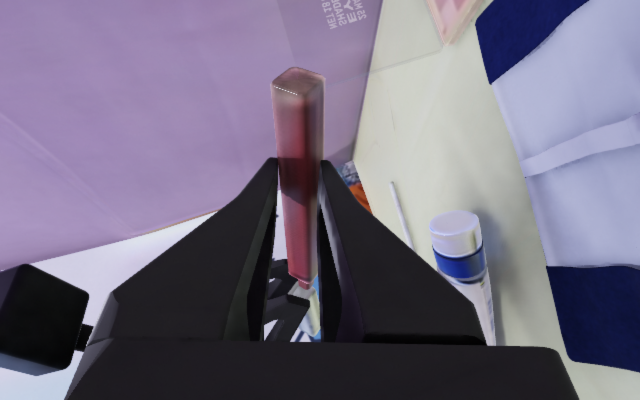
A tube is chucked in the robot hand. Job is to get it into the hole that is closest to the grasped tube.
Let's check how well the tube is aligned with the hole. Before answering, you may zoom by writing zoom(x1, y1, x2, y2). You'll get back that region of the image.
zoom(270, 230, 370, 330)
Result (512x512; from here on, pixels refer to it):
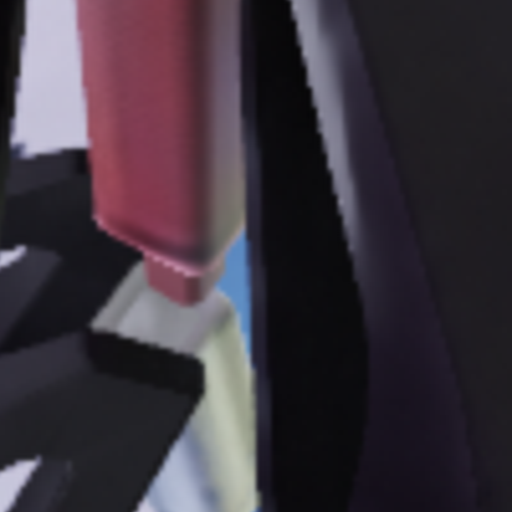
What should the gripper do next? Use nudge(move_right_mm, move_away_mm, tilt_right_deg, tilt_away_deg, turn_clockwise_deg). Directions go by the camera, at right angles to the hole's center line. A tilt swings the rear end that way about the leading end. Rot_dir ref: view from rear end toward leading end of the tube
nudge(-3.9, 5.1, -7, -1, 0)
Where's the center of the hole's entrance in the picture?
(158, 322)
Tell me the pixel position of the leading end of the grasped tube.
(185, 271)
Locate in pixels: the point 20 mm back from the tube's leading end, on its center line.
(179, 147)
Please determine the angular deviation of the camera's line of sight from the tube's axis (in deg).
31
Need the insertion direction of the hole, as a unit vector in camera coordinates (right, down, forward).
[0.12, 0.63, 0.76]
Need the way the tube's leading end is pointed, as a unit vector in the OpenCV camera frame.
[0.00, 0.68, 0.73]
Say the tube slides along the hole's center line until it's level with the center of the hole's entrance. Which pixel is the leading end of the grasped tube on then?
(210, 354)
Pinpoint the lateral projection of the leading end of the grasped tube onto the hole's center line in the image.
(130, 238)
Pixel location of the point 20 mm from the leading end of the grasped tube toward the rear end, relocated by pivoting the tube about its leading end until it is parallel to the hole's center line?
(150, 158)
